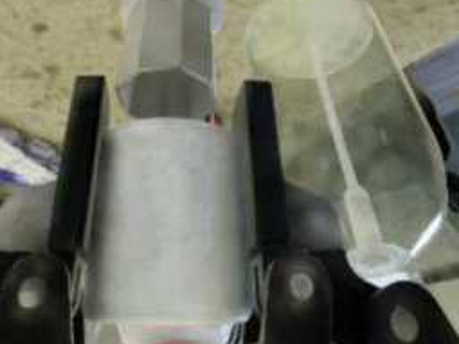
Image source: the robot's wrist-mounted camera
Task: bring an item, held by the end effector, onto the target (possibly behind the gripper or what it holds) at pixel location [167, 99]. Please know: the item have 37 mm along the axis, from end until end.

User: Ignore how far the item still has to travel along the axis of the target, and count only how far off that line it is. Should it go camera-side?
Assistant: No.
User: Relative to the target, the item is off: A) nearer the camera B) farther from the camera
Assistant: A
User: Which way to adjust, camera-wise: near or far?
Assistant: Far.
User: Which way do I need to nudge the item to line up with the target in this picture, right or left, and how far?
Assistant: Left, 1.8 mm
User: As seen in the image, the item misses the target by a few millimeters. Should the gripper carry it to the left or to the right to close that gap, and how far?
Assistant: To the left, 1.8 mm
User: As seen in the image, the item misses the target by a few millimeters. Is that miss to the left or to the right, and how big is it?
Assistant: To the right, 1.8 mm
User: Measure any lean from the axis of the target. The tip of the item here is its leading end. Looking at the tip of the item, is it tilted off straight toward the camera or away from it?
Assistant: Toward
